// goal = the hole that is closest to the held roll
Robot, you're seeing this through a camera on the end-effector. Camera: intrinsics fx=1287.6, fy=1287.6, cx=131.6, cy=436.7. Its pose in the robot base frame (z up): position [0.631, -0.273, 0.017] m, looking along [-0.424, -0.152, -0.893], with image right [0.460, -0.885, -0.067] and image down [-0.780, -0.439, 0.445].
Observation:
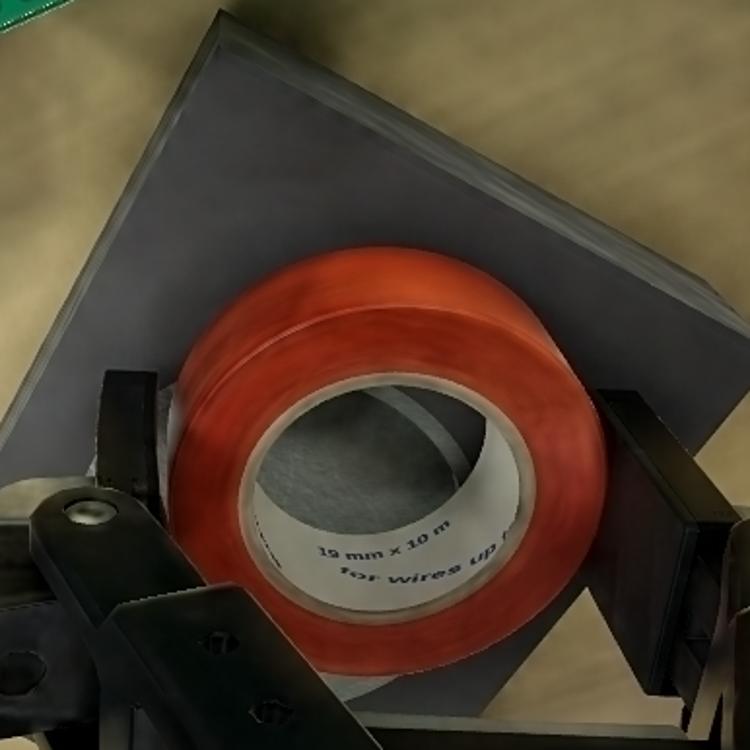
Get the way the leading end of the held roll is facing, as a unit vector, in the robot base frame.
[0.01, 0.05, -1.00]

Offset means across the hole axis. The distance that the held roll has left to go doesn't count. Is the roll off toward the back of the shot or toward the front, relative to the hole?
Toward the front

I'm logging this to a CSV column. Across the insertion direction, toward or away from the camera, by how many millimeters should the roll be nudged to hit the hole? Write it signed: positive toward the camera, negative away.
-17.9

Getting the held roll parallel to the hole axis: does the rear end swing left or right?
left

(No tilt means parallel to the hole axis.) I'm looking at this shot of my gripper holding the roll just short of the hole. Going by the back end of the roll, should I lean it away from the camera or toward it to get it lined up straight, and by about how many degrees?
Toward the camera, 2.1°

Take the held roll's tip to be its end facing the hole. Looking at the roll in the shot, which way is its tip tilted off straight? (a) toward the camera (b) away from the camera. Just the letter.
a

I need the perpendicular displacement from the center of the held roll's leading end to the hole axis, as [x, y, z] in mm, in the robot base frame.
[-22.9, 0.4, 0.0]

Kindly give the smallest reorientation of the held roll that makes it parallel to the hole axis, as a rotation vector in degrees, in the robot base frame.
[-3, 1, 0]

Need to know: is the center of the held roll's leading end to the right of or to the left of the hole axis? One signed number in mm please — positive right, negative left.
14.2

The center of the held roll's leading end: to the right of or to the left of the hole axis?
right

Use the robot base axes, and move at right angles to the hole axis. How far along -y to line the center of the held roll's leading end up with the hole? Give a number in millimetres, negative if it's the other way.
-0.4
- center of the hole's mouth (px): x=275, y=547
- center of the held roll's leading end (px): x=364, y=432
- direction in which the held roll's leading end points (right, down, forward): [0.03, -0.47, 0.88]
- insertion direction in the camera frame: [0.07, -0.45, 0.89]
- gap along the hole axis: 2.6 mm
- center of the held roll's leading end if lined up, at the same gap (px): x=276, y=557
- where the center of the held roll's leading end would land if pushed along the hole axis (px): x=363, y=424
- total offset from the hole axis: 22.9 mm
